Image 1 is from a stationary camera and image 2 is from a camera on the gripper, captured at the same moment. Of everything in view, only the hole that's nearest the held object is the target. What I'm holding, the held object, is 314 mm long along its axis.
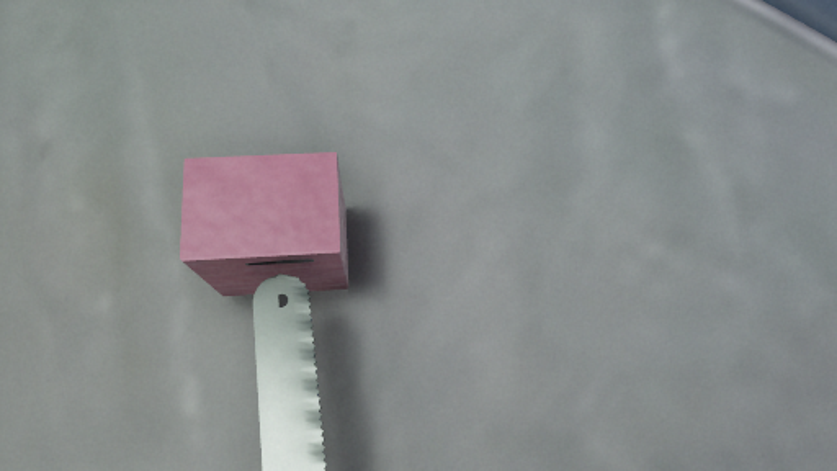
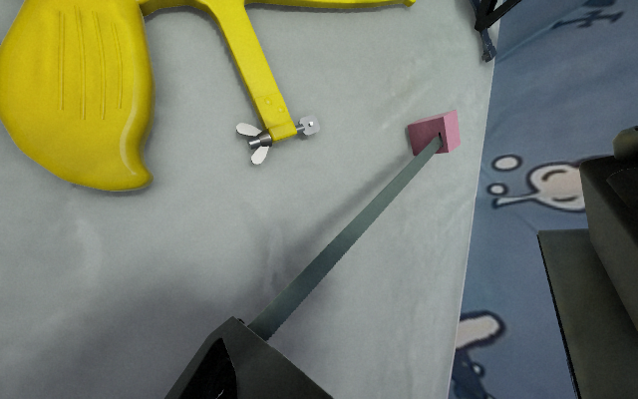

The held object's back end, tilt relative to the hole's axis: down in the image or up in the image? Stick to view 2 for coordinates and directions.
Down
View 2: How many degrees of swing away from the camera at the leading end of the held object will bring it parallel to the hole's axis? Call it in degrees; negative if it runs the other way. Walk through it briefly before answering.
If it were straight, the held object would be seen about 31° from end-on
It's seen about 27° from end-on
Its back end leans 31 - 27 = 4° closer to the camera, so its leading end points farther from the camera
Answer: -4
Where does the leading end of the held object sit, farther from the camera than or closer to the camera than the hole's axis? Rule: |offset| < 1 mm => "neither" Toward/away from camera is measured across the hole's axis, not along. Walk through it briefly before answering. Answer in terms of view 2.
View 2: leading end at (439, 140), hole at (440, 139)
View 1: leading end at (279, 274), hole at (279, 262)
Let g be the gap along the axis, d the offset away from view 2's camera, and s the offset downward in view 2
s ≈ 0.1 mm
In view 2 it looks 1.3 mm out along the axis: 0.5 g + 0.86 d = 1.3
In view 1 it looks 2.6 mm out along the axis: 0.96 g + 0.22 d - 0.15 s = 2.6
Solving: g = 2.7 mm, d = -0.1 mm
Answer: neither
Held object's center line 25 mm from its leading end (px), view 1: (289, 393)
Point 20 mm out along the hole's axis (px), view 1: (280, 357)
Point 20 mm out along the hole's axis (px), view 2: (428, 147)
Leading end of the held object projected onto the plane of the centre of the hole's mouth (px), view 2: (441, 139)
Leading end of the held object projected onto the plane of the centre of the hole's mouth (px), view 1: (279, 262)
